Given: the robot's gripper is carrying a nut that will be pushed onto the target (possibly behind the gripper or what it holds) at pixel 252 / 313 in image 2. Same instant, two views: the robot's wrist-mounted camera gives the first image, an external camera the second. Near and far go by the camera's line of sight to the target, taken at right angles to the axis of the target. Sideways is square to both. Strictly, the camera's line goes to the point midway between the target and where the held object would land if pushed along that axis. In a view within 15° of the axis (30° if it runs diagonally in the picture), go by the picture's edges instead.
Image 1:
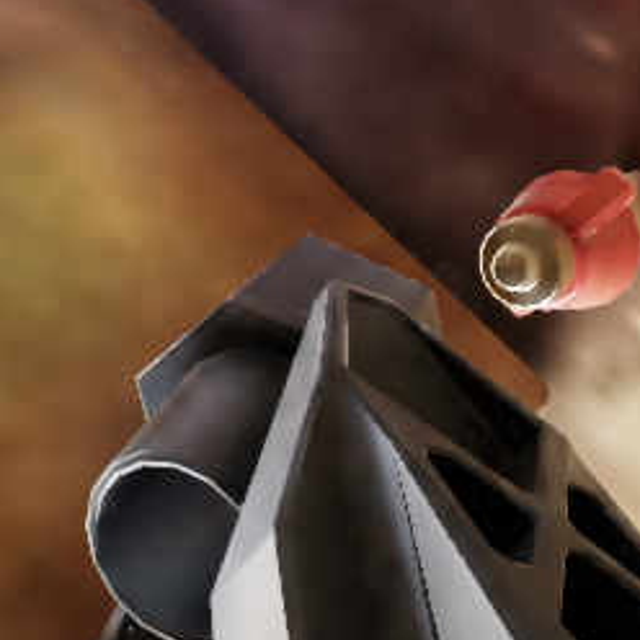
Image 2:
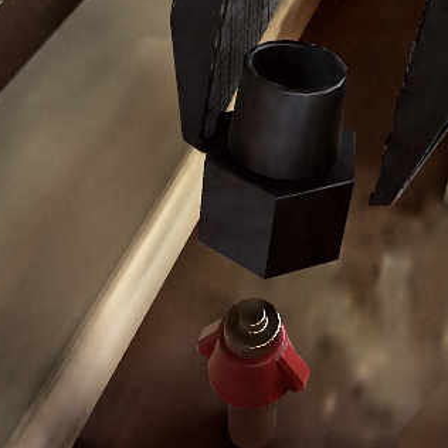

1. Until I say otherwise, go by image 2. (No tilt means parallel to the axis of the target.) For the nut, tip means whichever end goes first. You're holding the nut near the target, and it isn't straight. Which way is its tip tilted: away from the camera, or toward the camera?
toward
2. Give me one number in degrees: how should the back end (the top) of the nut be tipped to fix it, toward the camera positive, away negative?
+13°
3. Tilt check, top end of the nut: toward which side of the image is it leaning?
Right
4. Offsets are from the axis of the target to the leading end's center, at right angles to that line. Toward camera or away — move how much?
3 mm away from the camera.
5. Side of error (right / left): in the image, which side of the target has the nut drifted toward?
Right
